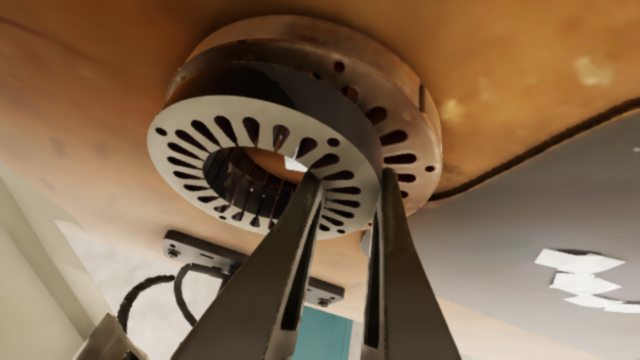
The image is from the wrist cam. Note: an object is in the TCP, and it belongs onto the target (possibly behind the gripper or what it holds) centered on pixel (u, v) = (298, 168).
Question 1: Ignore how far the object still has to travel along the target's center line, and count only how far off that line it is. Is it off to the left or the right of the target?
left

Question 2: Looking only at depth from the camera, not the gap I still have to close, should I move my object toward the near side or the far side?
Toward the far side.

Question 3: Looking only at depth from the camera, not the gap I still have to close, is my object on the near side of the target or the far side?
It's on the near side.
